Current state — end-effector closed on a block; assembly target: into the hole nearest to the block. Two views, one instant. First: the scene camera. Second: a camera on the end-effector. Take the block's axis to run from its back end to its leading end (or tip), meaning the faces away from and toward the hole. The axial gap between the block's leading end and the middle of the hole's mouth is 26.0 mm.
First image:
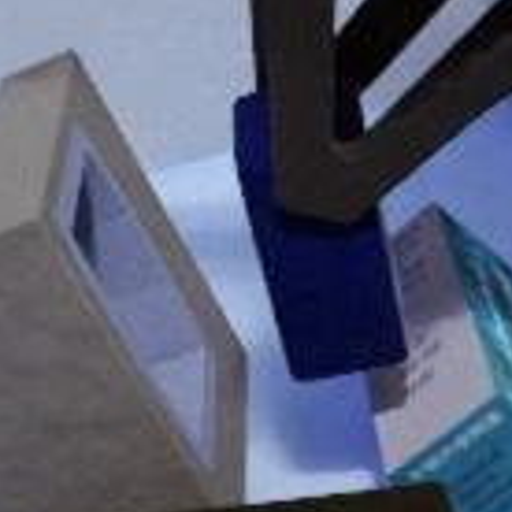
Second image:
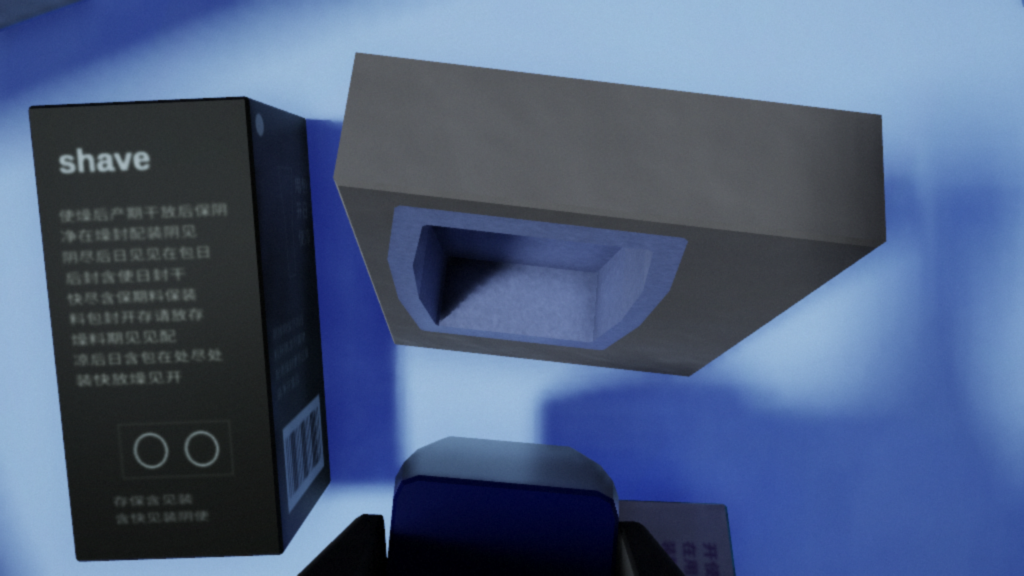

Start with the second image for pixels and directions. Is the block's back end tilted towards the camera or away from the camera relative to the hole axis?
Away
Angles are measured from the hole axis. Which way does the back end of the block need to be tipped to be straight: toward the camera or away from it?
The back end needs to be tipped toward the camera.
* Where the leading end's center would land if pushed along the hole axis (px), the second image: x=525, y=291
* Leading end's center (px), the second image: x=509, y=457
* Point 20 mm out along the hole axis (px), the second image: x=511, y=419
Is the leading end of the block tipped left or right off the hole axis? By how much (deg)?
Left, 1°
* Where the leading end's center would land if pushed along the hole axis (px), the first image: x=138, y=288
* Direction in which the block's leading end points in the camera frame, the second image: [0.09, -0.99, 0.09]
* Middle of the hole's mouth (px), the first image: x=143, y=296
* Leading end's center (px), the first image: x=261, y=242
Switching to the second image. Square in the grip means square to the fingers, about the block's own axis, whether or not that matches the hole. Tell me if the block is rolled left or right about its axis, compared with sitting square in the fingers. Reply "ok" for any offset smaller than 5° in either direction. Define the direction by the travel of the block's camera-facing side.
ok
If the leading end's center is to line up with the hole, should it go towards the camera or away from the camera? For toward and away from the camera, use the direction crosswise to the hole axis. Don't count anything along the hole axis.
Away
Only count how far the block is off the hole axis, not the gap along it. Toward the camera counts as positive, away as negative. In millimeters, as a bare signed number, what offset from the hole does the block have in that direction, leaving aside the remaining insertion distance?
2
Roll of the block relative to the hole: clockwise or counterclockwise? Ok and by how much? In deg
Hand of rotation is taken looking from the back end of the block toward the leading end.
Counterclockwise, 2°
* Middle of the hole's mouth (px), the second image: x=523, y=295
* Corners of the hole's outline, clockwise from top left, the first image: x=87, y=142, x=205, y=344, x=200, y=453, x=69, y=240
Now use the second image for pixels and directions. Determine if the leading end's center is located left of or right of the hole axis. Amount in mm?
0 mm
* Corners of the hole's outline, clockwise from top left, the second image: x=404, y=222, x=671, y=252, x=603, y=343, x=423, y=324
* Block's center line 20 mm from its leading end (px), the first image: x=365, y=221
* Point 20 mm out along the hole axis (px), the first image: x=237, y=261
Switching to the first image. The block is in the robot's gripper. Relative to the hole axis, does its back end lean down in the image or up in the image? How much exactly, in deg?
Down, 10°
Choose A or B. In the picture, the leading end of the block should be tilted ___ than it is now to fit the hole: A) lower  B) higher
A
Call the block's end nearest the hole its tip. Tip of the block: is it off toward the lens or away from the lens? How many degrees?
Toward the lens, 7°
